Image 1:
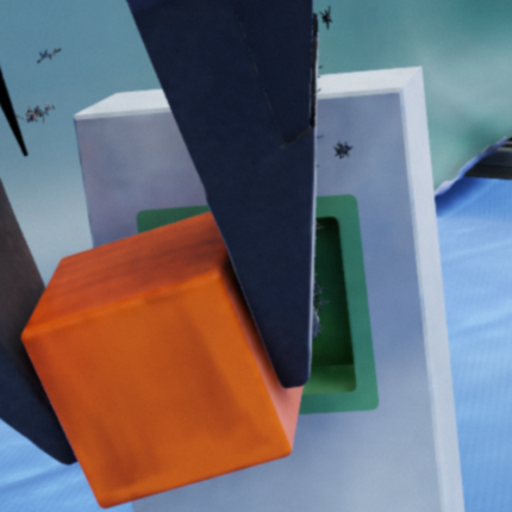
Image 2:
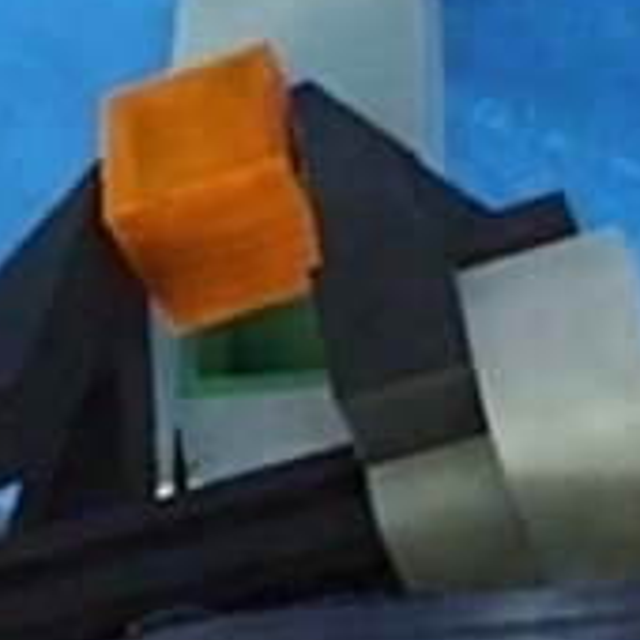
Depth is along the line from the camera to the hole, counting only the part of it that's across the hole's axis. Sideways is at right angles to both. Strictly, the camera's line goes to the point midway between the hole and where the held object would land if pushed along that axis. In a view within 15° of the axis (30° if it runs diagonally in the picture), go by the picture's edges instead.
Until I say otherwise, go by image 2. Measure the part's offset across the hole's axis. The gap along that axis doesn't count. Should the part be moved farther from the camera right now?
Yes
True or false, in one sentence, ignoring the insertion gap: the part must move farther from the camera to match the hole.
True, it must move farther from the camera.
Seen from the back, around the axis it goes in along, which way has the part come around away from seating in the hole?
Counterclockwise
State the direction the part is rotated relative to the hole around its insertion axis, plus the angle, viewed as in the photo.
counterclockwise, 12.2°
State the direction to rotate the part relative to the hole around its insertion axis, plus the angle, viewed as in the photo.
clockwise, 12.2°
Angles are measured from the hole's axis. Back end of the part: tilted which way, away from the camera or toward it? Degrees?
Away from the camera, 10.4°
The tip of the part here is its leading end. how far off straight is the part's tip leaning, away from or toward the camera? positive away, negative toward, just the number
-10.4°
